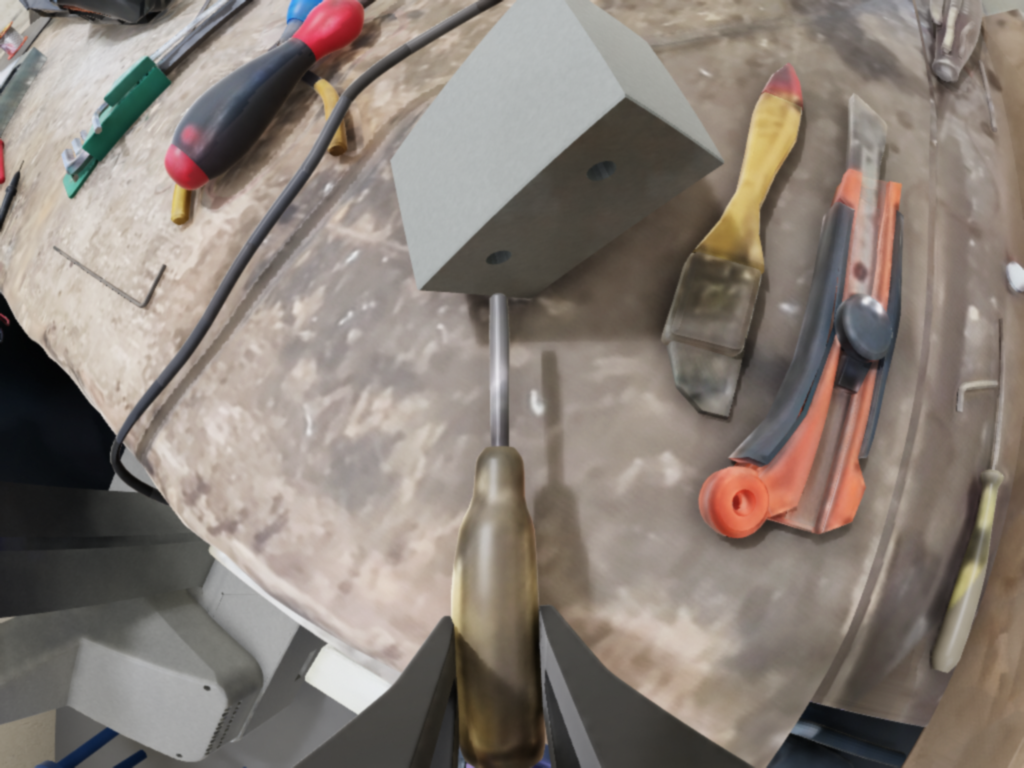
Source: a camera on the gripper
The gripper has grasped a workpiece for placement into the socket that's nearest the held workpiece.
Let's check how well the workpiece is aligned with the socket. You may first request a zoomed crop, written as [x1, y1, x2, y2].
[380, 240, 570, 430]
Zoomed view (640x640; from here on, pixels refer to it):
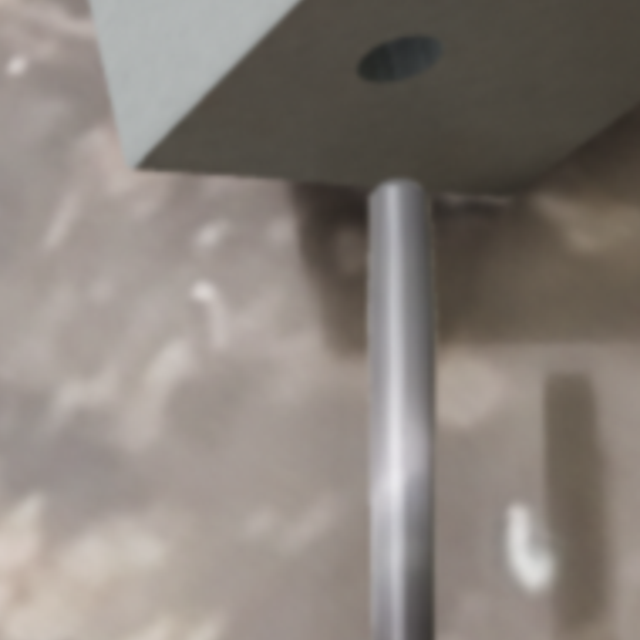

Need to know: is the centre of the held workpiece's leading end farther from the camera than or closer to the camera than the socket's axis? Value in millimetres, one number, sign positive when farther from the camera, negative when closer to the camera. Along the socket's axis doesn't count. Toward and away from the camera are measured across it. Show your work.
Leading end at (399,187), socket at (399,59)
Gap along the axis ≈ 7.7 mm
Pushed straight in, it lands at (373,97)
Its miss has a component of 29.3 px farther from the camera
Scale that way ≈ 6.16 px/mm
Offset = 29.3 / 6.16 = 4.8 mm
So: +4.8

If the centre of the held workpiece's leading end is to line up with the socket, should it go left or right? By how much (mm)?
2.6 mm right

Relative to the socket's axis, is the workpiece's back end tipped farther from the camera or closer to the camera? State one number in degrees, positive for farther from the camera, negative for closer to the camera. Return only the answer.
-3

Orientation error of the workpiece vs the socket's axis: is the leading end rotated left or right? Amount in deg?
14° right

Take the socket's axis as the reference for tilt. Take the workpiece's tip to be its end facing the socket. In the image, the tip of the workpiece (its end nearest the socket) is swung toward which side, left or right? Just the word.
right
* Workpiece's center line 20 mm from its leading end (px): (404,448)
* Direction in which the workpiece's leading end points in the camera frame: [-0.03, -0.97, 0.26]
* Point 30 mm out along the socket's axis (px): (515,444)
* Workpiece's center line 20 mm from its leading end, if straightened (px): (473,440)
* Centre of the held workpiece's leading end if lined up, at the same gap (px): (427,151)
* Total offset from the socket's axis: 5.4 mm
